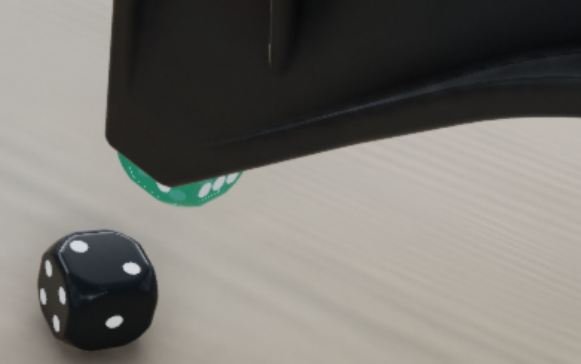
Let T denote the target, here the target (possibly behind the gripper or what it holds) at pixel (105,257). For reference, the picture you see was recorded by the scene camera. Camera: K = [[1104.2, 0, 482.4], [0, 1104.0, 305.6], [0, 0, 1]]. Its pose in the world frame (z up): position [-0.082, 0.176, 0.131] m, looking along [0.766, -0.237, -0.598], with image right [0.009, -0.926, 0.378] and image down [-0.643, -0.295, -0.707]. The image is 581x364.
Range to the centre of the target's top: 17.7 cm
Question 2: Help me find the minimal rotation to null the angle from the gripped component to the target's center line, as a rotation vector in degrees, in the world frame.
[0, 1, 0]
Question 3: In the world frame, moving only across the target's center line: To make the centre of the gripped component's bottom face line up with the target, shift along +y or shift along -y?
+y
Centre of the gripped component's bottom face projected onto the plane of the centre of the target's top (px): [152, 263]
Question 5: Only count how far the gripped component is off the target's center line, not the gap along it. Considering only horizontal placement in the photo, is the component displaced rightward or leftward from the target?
It's displaced rightward.
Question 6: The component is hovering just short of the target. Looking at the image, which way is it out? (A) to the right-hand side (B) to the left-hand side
A
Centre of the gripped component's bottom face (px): [176, 177]
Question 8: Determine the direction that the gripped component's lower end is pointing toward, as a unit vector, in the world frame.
[0.02, 0.00, -1.00]
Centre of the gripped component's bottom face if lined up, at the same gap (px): [126, 168]
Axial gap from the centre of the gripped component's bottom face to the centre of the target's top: 17.2 mm
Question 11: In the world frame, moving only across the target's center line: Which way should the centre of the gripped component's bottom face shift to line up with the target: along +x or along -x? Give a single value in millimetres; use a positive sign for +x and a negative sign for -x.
-1.8
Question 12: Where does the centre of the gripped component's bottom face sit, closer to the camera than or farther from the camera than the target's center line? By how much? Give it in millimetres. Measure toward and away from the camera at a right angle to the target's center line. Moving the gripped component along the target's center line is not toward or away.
1.2 mm farther
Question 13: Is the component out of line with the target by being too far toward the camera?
No
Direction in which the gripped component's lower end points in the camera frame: [-0.38, 0.69, 0.61]
